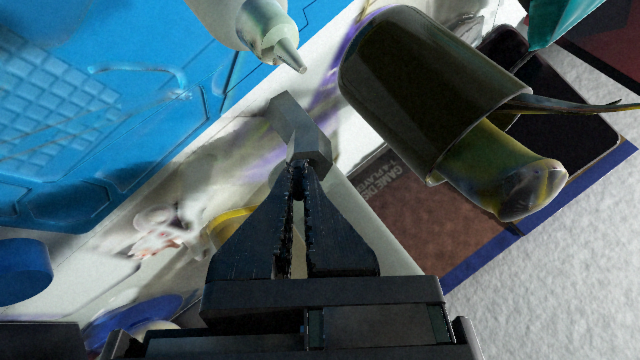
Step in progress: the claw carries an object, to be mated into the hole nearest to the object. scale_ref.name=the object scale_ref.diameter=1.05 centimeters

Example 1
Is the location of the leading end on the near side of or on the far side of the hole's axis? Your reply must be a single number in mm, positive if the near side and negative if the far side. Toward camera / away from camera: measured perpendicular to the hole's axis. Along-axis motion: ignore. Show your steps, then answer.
Leading end at (299, 166), hole at (308, 167)
Gap along the axis ≈ 8.8 mm
Pushed straight in, it lands at (299, 157)
Its miss has a component of 10.2 px to the near side
Scale that way ≈ 1.28 px/mm
Offset = 10.2 / 1.28 = 8.0 mm
Answer: +8.0

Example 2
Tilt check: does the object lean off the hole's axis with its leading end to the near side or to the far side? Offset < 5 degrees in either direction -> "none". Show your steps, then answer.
Leading end at (299, 166)
20 mm back along its center line: (298, 186)
If it were straight, that would be at (298, 192)
The difference has a component of 4.9 px to the near side
At about 1.36 px/mm, that's 4.9 / 1.36 = 3.6 mm
Its rear end leans asin(3.6 / 20) = 10° that way, so its leading end points to the far side
Answer: far side
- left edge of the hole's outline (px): (296, 167)
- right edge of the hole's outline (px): (321, 167)
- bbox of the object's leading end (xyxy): [290, 158, 308, 174]
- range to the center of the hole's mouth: 19.0 cm
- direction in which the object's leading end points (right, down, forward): [-0.03, -0.55, 0.84]
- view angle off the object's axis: 31 degrees
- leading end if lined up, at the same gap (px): (308, 177)
